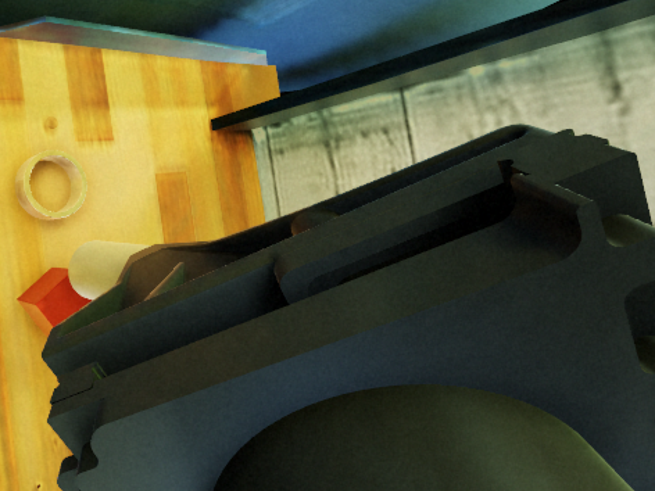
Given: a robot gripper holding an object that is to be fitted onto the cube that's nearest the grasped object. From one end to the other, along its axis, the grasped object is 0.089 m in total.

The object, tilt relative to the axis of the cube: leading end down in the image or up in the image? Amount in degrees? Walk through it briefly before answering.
Leading end at [94, 269]
20 mm back along its center line: [114, 273]
If it were straight, that would be at [115, 270]
The difference has a component of 3.2 px down in the image
At about 2.19 px/mm, that's 3.2 / 2.19 = 1.5 mm
Its tail end leans asin(1.5 / 20) = 4° that way, so its leading end points up in the image
So: up, 4 deg

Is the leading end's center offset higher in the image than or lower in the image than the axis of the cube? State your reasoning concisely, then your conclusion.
Leading end at [94, 269], cube at [71, 306]
Gap along the axis ≈ 20.6 mm
Pushed straight on, it lands at [75, 268]
Its miss has a component of 38.6 px up in the image
Scale that way ≈ 1.92 px/mm
Offset = 38.6 / 1.92 = 20.1 mm
So: higher

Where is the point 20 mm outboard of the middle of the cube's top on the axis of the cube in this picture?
[89, 310]
